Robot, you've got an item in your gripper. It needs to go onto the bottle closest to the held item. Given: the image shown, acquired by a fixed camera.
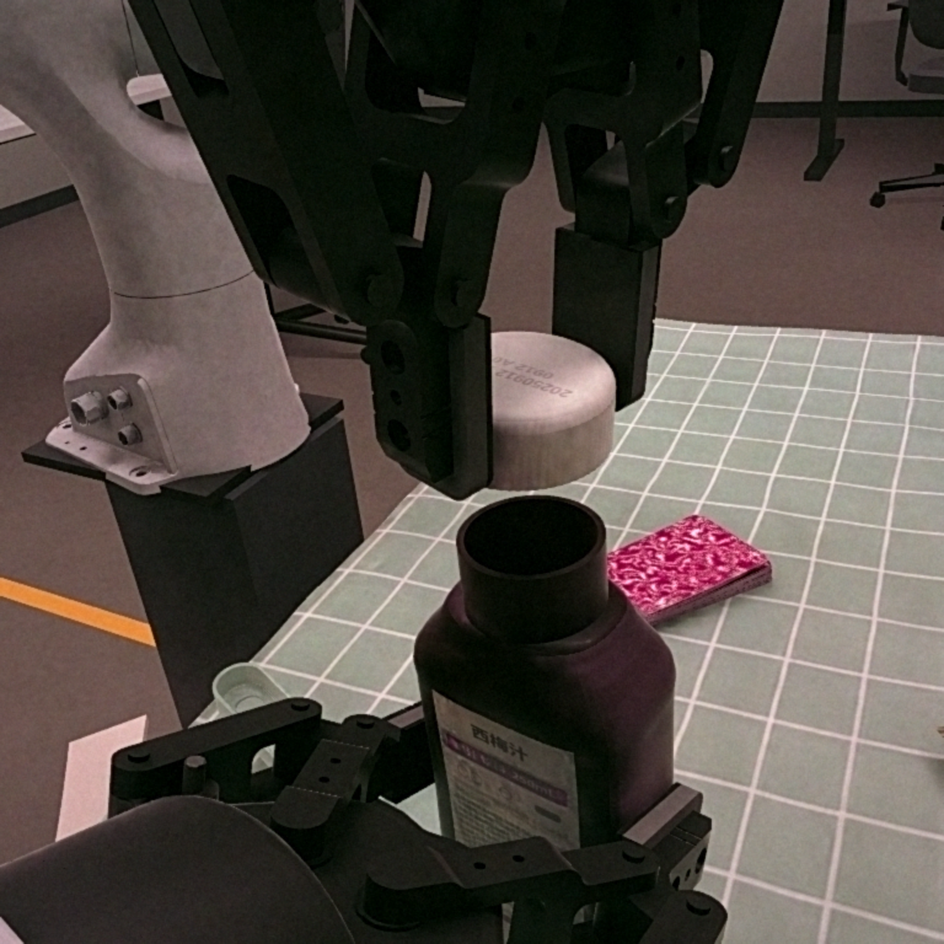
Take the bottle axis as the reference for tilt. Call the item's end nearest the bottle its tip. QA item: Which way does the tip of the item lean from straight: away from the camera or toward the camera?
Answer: The tip leans 4° away from the camera.

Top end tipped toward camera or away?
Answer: toward

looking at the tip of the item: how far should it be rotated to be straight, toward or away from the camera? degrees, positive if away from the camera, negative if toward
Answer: -4°

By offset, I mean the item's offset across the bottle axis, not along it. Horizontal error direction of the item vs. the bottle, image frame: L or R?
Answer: L

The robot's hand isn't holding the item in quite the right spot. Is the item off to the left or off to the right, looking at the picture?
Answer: It's off to the left.

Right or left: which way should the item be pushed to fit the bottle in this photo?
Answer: It should be pushed to the right.

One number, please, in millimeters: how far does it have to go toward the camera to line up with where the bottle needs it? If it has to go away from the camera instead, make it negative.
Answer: -1.1 mm

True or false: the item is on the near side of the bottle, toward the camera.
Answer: True

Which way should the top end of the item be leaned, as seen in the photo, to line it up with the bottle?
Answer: Left

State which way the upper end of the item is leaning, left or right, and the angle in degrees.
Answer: Right, 4 degrees
